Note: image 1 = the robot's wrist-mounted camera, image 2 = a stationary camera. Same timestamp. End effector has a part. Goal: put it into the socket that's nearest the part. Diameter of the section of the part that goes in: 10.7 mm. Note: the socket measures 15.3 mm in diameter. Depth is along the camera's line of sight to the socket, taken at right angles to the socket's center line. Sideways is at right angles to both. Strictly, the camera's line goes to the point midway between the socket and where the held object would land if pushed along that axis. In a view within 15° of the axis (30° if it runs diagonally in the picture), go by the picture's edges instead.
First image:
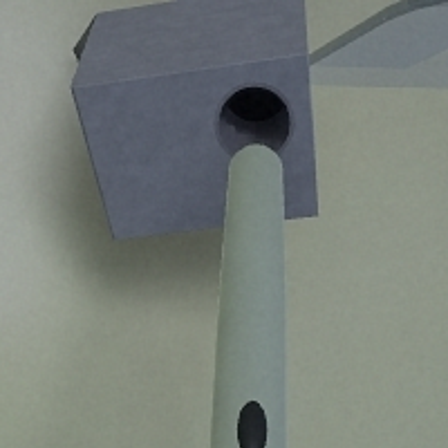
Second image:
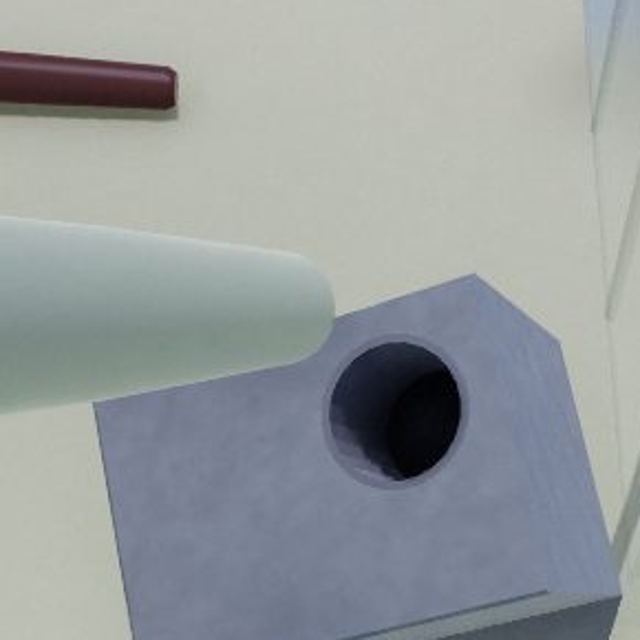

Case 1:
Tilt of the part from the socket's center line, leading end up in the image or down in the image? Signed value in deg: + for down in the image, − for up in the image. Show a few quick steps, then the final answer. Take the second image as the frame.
Leading end at [291, 307]
30 mm back along its center line: [120, 312]
If it were straight, that would be at [110, 217]
The difference has a component of 82.0 px down in the image
At about 14.46 px/mm, that's 82.0 / 14.46 = 5.7 mm
Its back end leans asin(5.7 / 30) = 11° that way, so its leading end points up in the image
Final answer: -11
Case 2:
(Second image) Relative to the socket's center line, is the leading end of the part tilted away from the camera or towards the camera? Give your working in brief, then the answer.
Leading end at [291, 307]
30 mm back along its center line: [120, 312]
If it were straight, that would be at [110, 217]
The difference has a component of 40.7 px towards the camera
At about 12.16 px/mm, that's 40.7 / 12.16 = 3.3 mm
Its back end leans asin(3.3 / 30) = 6° that way, so its leading end points away from the camera
Final answer: away
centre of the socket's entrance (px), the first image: [254, 124]
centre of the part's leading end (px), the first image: [256, 161]
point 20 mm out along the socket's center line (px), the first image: [252, 170]
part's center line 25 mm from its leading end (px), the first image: [253, 260]
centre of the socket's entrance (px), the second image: [393, 411]
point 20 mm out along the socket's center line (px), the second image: [321, 383]
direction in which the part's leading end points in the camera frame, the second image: [0.31, -0.09, 0.95]
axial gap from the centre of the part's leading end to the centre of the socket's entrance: 27.5 mm
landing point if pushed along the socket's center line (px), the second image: [396, 359]
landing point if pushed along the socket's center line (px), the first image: [258, 96]
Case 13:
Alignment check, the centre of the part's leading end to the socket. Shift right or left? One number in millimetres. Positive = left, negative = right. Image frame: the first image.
0.7
